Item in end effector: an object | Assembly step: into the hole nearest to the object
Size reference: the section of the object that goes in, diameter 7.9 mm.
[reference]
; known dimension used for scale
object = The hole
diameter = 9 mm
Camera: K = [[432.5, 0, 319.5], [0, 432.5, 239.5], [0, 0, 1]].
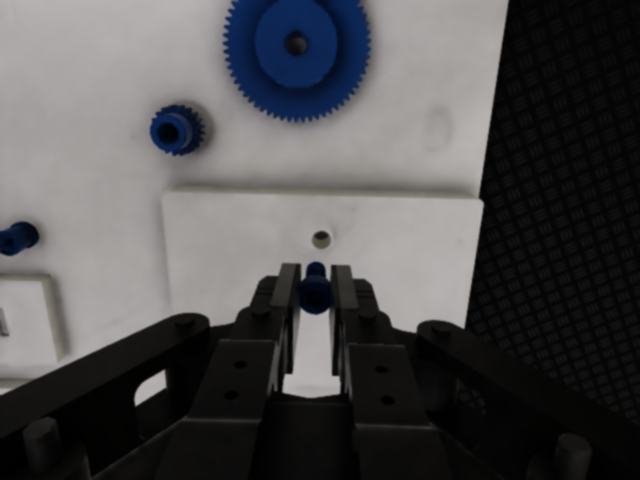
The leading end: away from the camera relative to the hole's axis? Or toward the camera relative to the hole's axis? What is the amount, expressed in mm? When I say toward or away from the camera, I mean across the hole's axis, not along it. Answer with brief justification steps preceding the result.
Leading end at (315,270), hole at (321,240)
Gap along the axis ≈ 32.0 mm
Pushed straight in, it lands at (315,243)
Its miss has a component of 3.5 px away from the camera
Scale that way ≈ 1.97 px/mm
Offset = 3.5 / 1.97 = 1.8 mm
Answer: Away, 1.8 mm

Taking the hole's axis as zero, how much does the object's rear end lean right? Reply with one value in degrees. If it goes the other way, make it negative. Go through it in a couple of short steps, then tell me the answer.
Leading end at (315,270)
20 mm back along its center line: (315,289)
If it were straight, that would be at (315,291)
The difference has a component of 0.4 px left
At about 2.73 px/mm, that's 0.4 / 2.73 = 0.1 mm
Its rear end leans asin(0.1 / 20) = 0° that way
Answer: 0

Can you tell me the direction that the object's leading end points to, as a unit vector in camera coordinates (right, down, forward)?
[0.00, -0.29, 0.96]

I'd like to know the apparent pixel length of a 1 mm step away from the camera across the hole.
2.0

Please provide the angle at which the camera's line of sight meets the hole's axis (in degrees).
19°

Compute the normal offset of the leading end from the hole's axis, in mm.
3.2 mm
